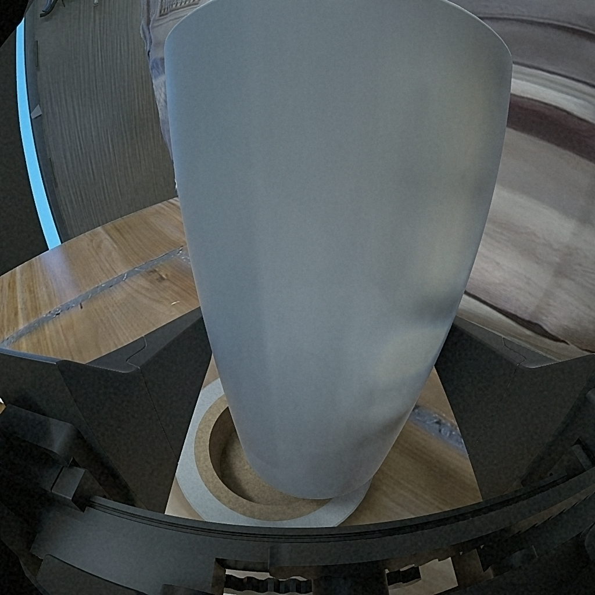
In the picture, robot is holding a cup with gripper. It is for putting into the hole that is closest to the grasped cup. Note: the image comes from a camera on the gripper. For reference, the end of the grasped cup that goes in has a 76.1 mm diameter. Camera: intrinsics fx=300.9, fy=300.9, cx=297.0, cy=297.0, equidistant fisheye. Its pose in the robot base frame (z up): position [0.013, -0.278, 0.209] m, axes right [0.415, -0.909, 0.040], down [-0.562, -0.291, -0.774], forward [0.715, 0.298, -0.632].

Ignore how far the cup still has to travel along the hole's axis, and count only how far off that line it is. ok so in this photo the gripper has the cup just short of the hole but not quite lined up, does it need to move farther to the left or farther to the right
farther to the left
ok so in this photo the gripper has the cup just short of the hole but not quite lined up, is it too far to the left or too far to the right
too far to the right
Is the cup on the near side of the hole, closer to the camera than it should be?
Yes
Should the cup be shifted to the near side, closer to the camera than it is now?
No
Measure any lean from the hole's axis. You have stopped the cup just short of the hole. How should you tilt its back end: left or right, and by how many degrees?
Right, 2°
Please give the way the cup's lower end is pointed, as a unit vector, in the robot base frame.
[-0.15, -0.09, -0.98]
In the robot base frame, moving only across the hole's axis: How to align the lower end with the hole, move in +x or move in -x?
-x
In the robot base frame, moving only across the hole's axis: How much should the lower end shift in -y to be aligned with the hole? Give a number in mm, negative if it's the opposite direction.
-22.6
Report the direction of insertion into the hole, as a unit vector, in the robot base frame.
[0.00, 0.00, -1.00]
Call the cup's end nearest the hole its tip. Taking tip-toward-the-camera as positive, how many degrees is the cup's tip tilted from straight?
10 degrees
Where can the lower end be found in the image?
[314, 435]
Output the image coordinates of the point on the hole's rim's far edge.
[279, 389]
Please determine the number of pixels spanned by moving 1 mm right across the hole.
1.7
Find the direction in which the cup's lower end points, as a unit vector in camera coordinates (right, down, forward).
[-0.02, 0.88, 0.48]
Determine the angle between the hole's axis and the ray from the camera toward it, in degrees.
23°
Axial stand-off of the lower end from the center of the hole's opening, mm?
29.2 mm
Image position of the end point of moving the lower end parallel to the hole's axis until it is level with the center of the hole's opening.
[310, 455]
